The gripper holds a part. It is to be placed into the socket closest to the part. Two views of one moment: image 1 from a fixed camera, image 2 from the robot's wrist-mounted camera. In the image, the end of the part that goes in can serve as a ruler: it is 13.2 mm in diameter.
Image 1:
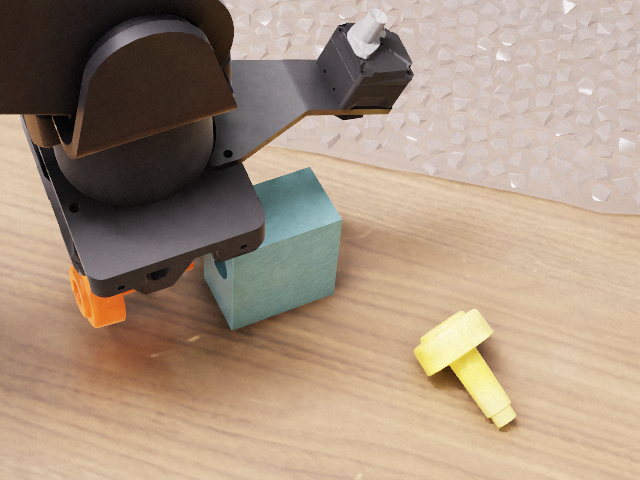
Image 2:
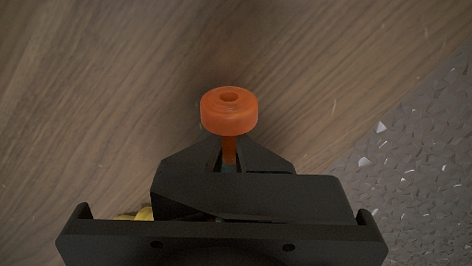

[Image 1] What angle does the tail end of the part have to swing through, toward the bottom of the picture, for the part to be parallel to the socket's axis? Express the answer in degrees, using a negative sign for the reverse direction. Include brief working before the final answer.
Leading end at (190, 257)
50 mm back along its center line: (77, 292)
If it were straight, that would be at (78, 296)
The difference has a component of 3.6 px toward the top of the picture
At about 2.42 px/mm, that's 3.6 / 2.42 = 1.5 mm
Its tail end leans asin(1.5 / 50) = 2° that way, so its leading end points toward the bottom of the picture
Final answer: 2
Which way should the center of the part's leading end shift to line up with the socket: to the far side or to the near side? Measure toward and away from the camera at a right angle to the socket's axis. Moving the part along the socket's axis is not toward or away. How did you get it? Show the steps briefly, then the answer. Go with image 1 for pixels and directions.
Image 1: leading end at (190, 257), socket at (218, 258)
Image 2: leading end at (230, 159), socket at (218, 176)
Let g be the gap along the axis, d the offset away from image 1's camera, and s the offset downward in image 1
s ≈ -4.2 mm
In image 1 it looks 11.1 mm out along the axis: 0.97 g + 0.23 d = 11.1
In image 2 it looks 8.9 mm across the axis (right is positive): 0.58 d - 0.82 s = 8.9
Solving: g = 9.2 mm, d = 9.4 mm
Final answer: Near side
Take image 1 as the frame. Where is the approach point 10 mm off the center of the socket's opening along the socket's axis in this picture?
(196, 266)
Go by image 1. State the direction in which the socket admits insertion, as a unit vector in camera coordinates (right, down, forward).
[0.90, -0.31, 0.31]
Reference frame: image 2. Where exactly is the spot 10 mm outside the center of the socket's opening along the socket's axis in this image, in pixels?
(217, 165)
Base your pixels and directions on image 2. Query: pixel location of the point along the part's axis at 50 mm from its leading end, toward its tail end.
(229, 96)
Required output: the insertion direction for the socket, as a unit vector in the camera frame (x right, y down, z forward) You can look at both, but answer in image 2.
[0.02, 0.79, 0.61]
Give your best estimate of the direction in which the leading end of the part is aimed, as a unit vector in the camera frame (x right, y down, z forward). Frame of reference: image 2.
[0.00, 0.78, 0.63]
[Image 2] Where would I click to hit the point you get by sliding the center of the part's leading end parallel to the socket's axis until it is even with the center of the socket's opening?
(230, 169)
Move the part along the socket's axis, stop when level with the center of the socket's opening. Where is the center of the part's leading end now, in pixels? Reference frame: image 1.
(210, 251)
